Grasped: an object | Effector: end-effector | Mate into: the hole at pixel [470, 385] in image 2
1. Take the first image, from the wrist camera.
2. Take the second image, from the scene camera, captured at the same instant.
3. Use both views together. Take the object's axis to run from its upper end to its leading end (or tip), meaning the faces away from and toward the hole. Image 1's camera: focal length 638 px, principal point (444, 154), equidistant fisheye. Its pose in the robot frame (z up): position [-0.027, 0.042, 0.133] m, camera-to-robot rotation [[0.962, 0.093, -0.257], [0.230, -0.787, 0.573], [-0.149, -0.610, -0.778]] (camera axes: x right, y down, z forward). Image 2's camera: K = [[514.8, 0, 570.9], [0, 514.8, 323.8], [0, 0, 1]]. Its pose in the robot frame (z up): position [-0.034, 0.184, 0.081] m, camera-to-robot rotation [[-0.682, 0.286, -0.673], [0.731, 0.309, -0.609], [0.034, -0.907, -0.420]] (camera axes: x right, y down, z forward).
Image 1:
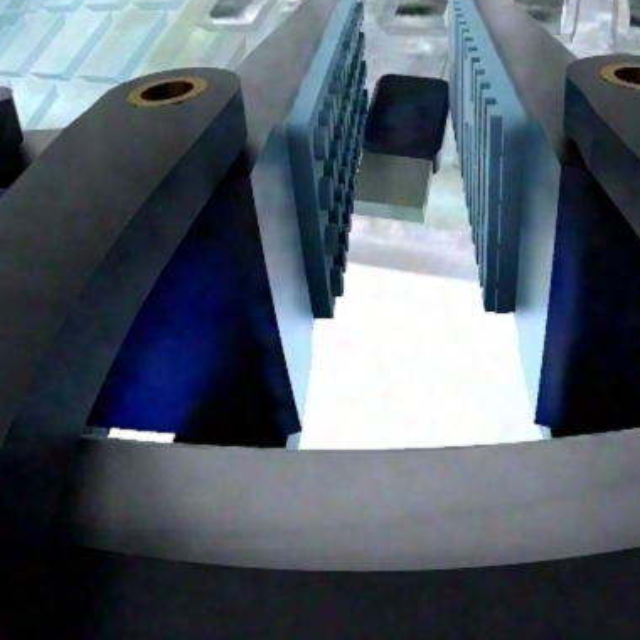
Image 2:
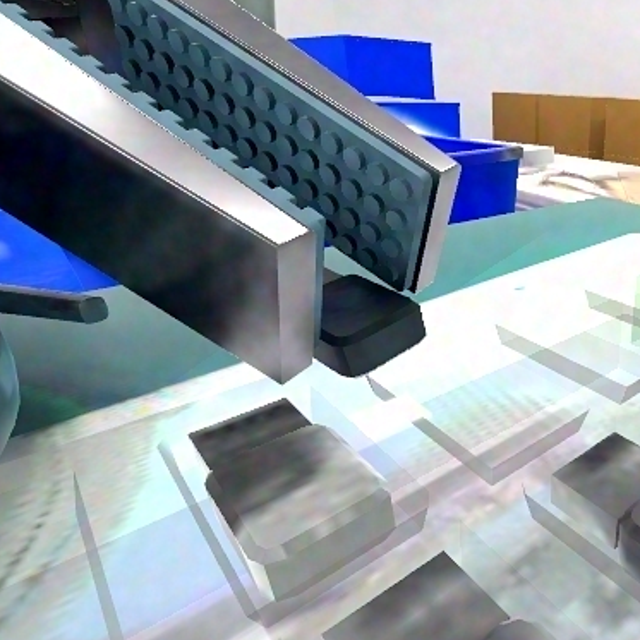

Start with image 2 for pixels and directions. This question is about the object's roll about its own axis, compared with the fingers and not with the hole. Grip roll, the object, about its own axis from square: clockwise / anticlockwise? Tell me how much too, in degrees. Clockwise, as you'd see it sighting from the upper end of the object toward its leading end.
clockwise, 11°
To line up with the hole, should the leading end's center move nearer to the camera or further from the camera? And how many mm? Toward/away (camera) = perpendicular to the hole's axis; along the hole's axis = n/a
nearer, 13.3 mm
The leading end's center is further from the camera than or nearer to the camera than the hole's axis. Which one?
further
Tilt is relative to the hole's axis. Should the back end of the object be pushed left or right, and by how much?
Right, 7°
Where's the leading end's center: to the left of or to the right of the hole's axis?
left
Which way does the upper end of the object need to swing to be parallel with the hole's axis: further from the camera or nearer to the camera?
further
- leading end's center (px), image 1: (403, 156)
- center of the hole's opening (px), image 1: (389, 91)
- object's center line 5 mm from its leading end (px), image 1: (402, 138)
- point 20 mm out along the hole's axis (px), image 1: (367, 20)
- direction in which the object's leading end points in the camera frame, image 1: [-0.01, 0.62, 0.79]
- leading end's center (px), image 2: (342, 331)
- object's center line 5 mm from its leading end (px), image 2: (333, 305)
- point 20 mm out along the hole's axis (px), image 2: (463, 263)
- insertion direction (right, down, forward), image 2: [-0.03, 0.91, 0.42]
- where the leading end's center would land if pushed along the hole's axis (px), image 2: (347, 361)
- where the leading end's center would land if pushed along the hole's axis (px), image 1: (409, 174)
